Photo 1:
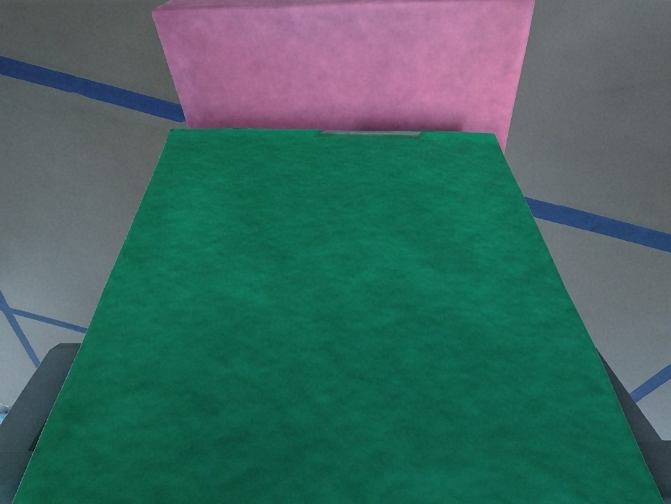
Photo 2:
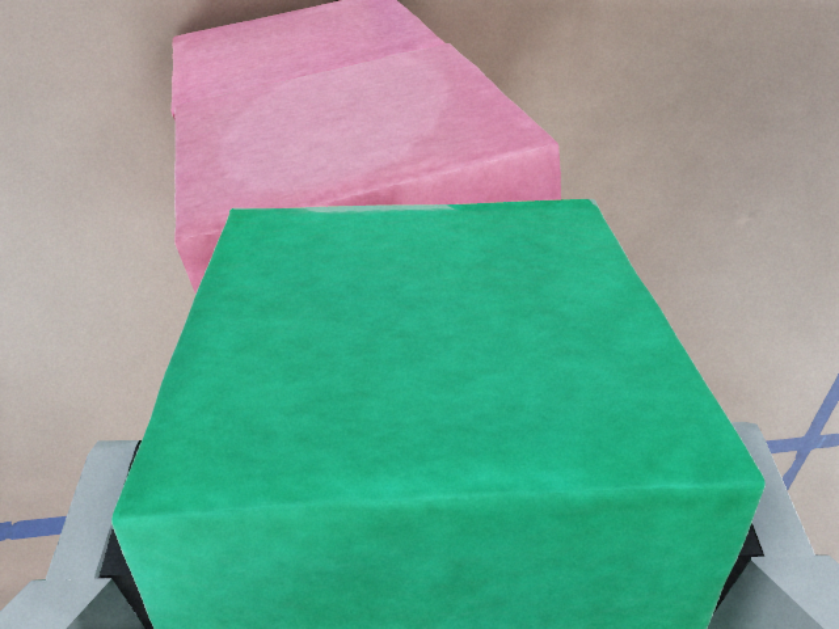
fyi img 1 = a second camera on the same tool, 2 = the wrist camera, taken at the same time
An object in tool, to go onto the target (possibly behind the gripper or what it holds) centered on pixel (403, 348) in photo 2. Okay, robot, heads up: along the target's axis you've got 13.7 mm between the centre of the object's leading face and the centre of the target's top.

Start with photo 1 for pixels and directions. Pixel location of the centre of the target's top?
(340, 176)

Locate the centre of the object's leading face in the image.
(331, 256)

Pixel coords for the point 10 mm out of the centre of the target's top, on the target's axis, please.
(329, 209)

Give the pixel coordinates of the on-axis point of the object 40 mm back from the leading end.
(345, 501)

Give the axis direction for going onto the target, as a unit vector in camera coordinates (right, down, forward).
[0.19, -0.68, 0.71]

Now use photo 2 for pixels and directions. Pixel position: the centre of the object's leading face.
(415, 363)

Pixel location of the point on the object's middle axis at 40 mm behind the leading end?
(419, 606)

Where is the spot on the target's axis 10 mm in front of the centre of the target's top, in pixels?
(418, 386)

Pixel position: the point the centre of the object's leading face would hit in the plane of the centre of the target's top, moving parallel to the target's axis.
(394, 311)

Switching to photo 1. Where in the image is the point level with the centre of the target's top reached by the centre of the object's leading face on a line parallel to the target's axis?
(344, 209)

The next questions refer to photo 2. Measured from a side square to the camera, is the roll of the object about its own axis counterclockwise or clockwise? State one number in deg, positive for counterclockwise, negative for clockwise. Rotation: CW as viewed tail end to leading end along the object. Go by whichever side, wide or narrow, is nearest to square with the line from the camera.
1

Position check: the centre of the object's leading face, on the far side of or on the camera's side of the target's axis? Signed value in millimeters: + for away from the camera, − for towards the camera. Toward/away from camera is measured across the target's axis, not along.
-7.9

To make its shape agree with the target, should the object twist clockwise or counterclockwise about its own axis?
Counterclockwise

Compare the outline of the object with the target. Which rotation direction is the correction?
Counterclockwise

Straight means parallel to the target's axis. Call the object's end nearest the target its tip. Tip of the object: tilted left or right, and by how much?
Right by 13°

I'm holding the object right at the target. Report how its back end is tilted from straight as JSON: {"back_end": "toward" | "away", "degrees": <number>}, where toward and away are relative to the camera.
{"back_end": "toward", "degrees": 5}
